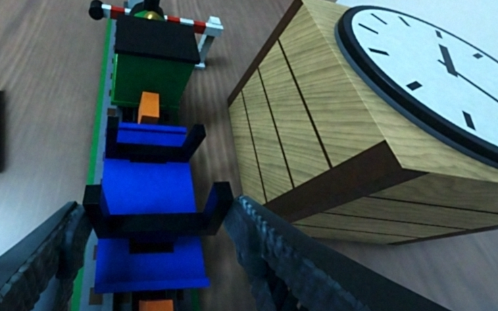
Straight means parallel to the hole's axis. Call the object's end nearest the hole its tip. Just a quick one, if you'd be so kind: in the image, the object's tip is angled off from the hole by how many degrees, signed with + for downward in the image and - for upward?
+9.3°
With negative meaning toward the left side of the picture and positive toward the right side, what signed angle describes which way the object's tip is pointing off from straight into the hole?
+10.7°
